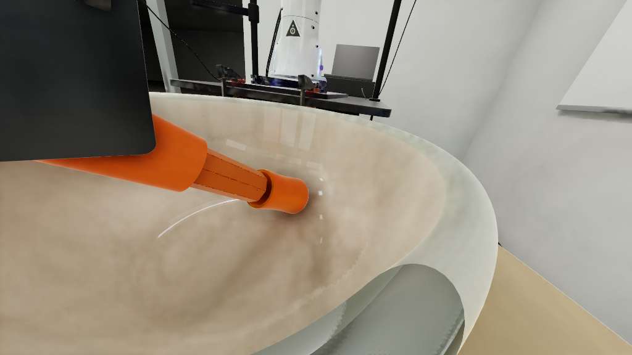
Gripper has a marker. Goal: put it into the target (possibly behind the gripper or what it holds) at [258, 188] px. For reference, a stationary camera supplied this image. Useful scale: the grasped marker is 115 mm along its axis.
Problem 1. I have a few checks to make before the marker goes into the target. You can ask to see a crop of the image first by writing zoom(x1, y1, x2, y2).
zoom(130, 90, 330, 290)
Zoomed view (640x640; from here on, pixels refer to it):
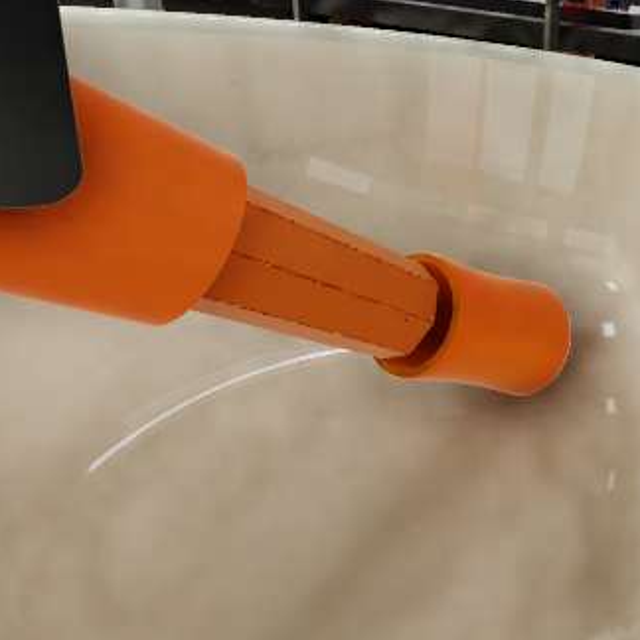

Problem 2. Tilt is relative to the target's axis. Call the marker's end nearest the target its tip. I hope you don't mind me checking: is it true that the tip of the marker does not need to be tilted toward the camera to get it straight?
Yes

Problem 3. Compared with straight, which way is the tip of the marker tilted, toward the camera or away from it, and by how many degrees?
Toward the camera, 2.4°

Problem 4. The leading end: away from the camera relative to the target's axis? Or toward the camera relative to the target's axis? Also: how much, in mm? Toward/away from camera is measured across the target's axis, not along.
0.0 mm

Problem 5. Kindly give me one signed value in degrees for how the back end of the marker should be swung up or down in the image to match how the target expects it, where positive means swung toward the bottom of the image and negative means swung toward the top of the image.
+5.9°

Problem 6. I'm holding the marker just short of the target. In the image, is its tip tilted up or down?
Down
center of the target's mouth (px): (410, 314)
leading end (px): (400, 310)
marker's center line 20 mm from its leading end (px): (257, 259)
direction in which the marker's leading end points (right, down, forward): [0.48, 0.31, 0.82]
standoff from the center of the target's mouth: 1.8 mm
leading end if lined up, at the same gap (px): (400, 312)
